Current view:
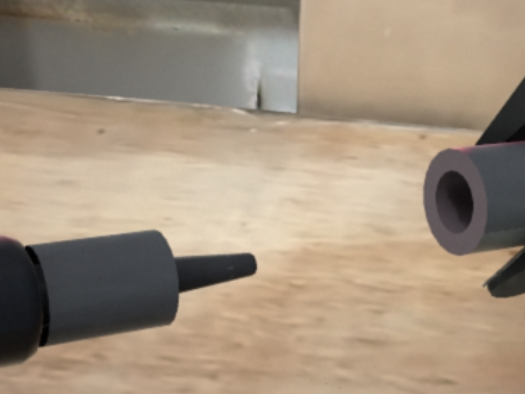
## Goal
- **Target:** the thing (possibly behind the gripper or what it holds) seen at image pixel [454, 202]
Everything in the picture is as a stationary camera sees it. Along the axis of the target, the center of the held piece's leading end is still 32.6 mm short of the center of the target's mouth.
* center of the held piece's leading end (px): [253, 263]
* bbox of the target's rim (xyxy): [435, 170, 473, 233]
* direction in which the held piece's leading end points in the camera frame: [0.82, -0.12, 0.56]
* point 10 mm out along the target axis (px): [395, 209]
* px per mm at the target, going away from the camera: 4.1
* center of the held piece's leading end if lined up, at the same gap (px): [246, 228]
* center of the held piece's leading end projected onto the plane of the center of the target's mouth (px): [460, 233]
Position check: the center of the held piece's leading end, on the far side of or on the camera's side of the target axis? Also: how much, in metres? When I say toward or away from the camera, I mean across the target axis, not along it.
camera's side, 0.0005 m
